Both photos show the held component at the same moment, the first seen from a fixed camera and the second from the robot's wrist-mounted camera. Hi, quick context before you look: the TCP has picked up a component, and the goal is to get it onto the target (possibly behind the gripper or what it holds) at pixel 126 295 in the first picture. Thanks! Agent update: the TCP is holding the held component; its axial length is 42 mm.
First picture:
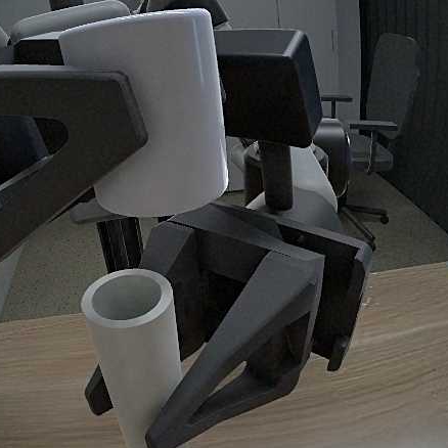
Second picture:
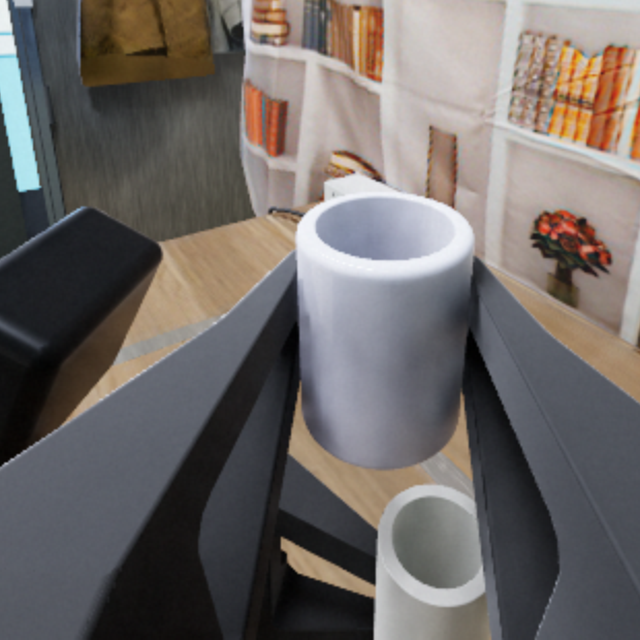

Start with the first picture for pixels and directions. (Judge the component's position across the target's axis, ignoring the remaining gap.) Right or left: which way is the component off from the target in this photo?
It's off to the right.
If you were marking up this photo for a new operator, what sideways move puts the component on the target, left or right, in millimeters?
Left, 14.1 mm
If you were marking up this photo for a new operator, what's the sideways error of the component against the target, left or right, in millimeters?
Right, 14.1 mm
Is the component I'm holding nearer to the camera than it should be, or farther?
It's farther than it should be.
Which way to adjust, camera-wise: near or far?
Near.
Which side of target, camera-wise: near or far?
Far.
